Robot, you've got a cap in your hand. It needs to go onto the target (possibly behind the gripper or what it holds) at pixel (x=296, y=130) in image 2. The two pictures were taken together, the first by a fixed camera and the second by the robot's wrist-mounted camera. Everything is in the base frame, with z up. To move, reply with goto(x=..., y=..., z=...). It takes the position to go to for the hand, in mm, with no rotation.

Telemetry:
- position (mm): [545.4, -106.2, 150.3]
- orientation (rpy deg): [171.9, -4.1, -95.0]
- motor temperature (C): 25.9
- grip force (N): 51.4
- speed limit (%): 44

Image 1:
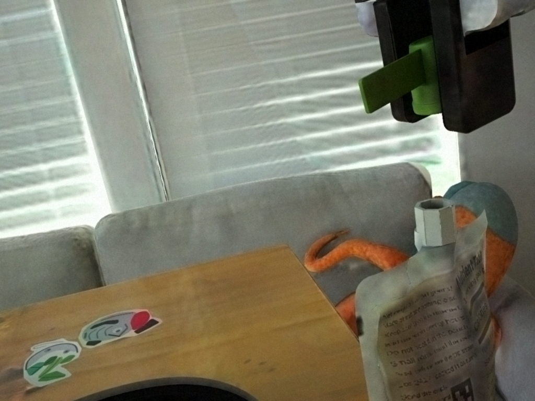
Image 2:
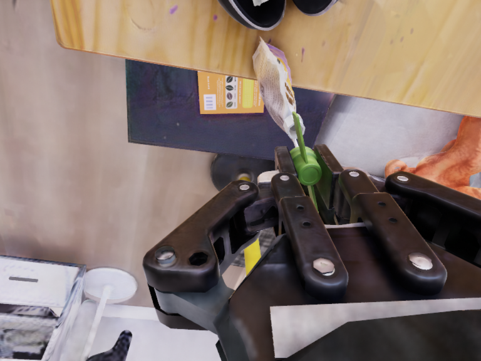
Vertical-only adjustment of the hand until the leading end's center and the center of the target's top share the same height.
goto(x=545.4, y=-106.2, z=118.8)
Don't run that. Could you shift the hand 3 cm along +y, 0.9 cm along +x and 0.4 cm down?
goto(x=554.4, y=-76.2, z=146.3)
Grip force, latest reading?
51.4 N
